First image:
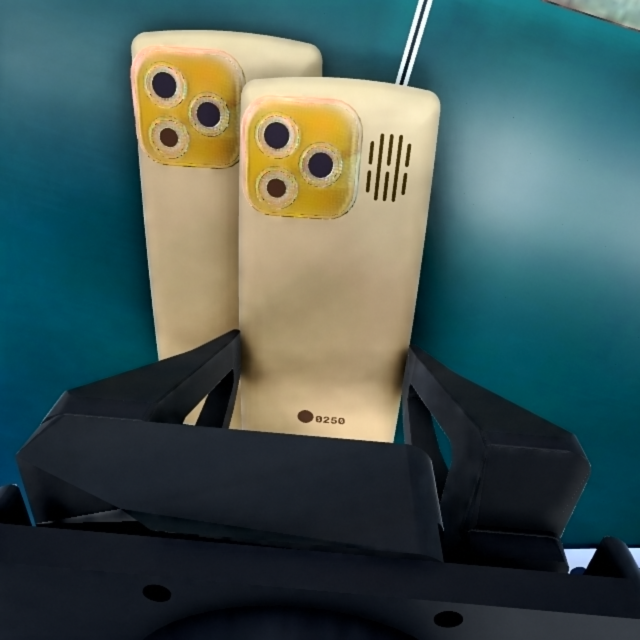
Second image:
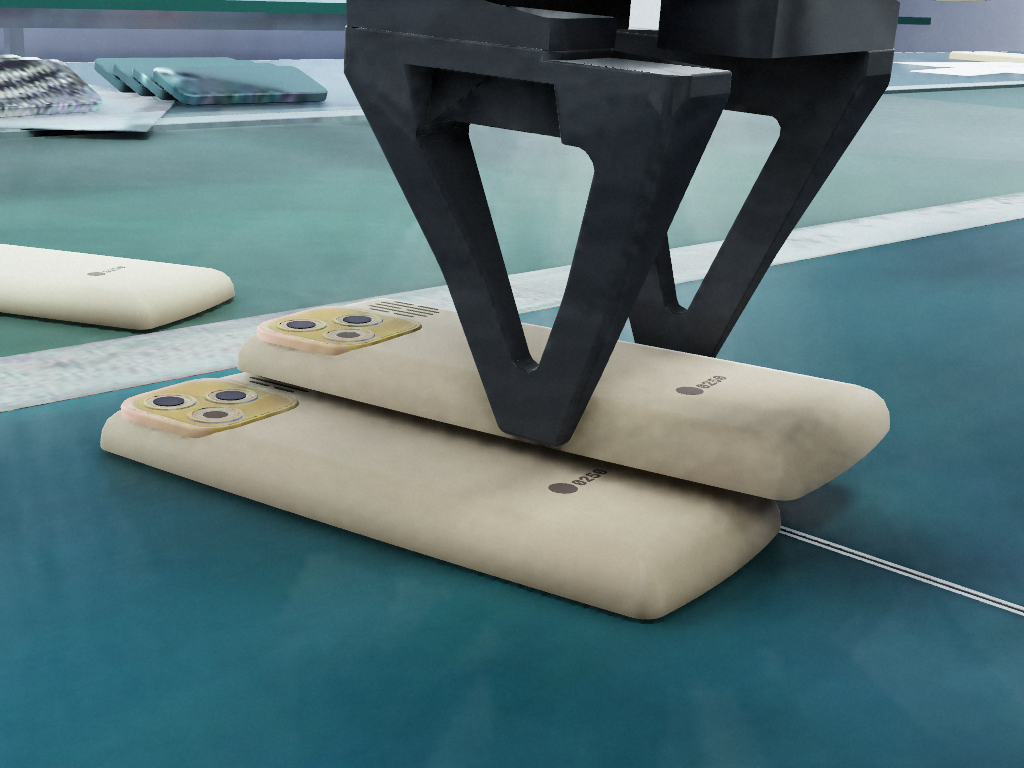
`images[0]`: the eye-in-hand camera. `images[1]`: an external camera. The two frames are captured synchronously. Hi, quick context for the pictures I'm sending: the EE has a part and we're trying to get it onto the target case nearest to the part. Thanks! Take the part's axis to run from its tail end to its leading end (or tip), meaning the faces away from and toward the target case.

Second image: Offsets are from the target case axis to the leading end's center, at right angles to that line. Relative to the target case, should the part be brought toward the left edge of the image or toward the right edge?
It should be brought toward the left edge.

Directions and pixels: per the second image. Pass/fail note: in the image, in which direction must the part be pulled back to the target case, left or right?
Left

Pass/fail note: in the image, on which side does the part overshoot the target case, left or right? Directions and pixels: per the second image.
Right

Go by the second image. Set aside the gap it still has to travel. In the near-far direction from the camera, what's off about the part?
It's too far from the camera.

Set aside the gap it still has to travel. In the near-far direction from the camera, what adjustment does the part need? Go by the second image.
Move it nearer the camera.

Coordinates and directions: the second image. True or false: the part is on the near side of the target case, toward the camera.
False
